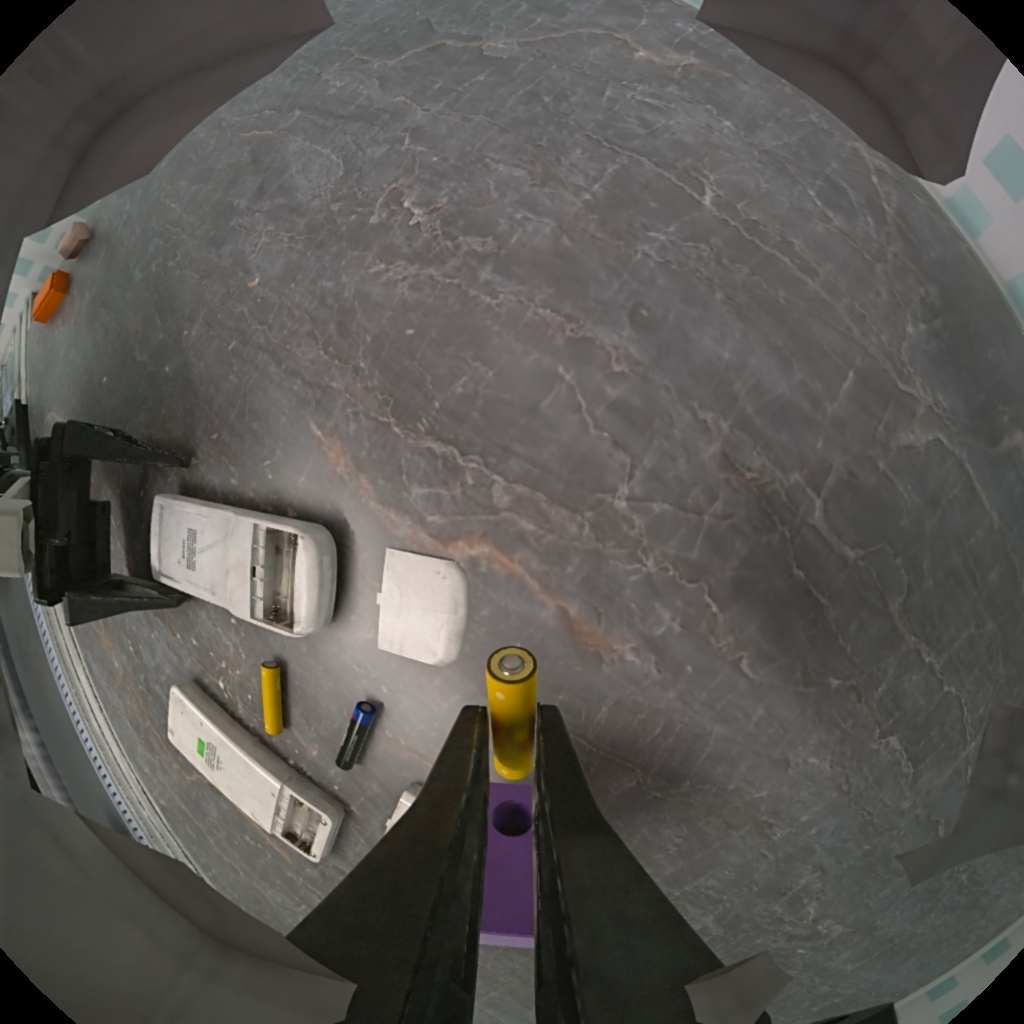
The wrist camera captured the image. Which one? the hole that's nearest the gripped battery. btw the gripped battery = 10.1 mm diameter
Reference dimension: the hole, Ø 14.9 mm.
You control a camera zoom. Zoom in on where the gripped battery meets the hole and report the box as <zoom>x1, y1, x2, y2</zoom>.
<zoom>390, 640, 610, 860</zoom>
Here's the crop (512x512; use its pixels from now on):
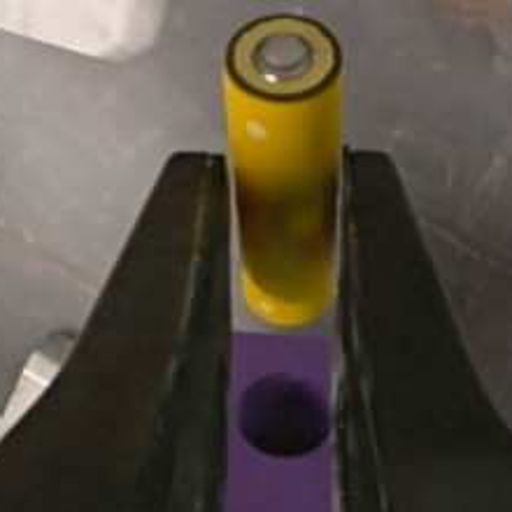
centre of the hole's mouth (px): x=285, y=413
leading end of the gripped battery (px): x=289, y=291
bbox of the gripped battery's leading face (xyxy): [244, 255, 333, 330]
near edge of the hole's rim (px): x=284, y=457
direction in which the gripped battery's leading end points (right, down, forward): [0.01, 0.86, 0.51]
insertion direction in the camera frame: [-0.01, 0.87, 0.50]
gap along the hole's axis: 50.0 mm
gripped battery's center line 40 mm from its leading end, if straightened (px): x=294, y=67
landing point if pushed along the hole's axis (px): x=285, y=443

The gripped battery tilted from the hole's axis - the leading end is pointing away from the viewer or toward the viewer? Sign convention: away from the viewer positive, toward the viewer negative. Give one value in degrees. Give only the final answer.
1

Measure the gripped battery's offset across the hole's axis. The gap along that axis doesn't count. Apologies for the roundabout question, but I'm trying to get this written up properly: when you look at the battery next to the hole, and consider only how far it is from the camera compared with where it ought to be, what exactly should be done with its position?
Move it farther from the camera

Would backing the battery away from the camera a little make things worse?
No

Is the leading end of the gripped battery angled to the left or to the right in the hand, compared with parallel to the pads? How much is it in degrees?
0°

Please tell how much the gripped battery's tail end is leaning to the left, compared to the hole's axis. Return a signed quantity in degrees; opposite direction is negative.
1
